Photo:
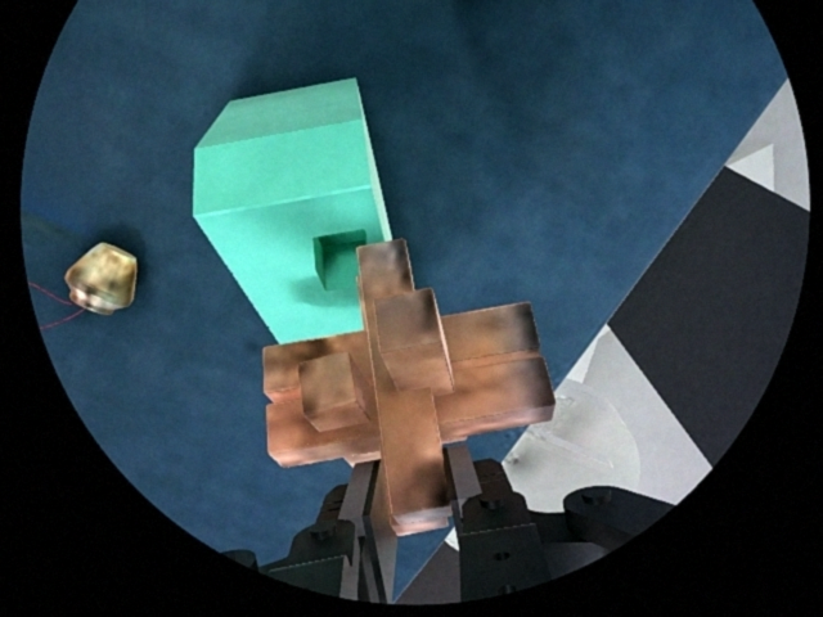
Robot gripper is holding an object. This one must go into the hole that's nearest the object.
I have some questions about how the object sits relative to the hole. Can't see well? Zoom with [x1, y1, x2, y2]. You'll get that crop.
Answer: [190, 167, 640, 617]
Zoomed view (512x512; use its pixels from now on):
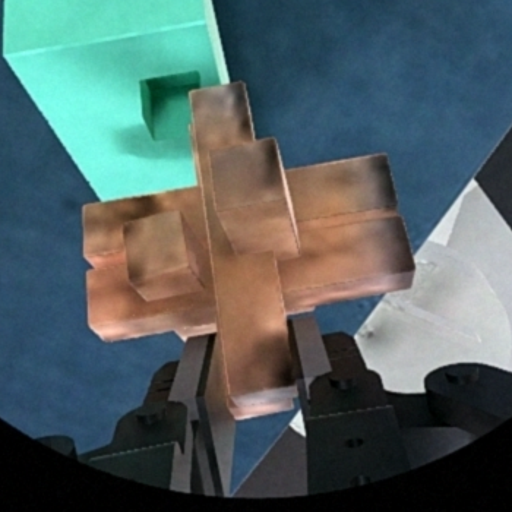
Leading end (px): [218, 115]
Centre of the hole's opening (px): [174, 108]
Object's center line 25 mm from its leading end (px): [231, 202]
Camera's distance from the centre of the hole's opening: 19.3 cm
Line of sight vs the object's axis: 58°
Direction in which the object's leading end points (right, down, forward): [-0.14, -0.87, 0.48]
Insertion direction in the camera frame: [-0.13, -0.87, 0.47]
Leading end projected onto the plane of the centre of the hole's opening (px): [218, 114]
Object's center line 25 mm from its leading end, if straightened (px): [230, 202]

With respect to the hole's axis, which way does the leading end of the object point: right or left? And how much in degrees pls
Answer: 1° left

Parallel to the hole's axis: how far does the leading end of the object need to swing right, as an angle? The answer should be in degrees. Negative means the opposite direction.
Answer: 1

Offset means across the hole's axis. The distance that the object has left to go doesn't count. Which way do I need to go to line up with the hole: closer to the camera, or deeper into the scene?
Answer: Closer to the camera.

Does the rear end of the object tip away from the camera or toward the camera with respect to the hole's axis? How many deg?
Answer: 1° toward
